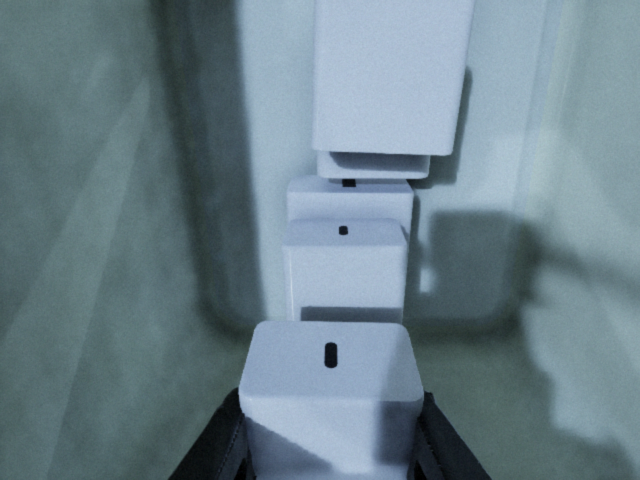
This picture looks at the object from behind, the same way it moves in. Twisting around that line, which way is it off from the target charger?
Clockwise.
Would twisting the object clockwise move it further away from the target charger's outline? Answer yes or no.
Yes
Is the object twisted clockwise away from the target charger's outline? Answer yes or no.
Yes
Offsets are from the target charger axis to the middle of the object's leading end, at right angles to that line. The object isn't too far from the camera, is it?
Yes, it is.
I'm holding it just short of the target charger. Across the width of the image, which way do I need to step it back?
To the right.
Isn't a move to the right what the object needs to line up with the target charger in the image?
Yes
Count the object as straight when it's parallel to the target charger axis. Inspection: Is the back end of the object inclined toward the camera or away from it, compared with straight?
The back end is inclined 3.3° away from the camera.
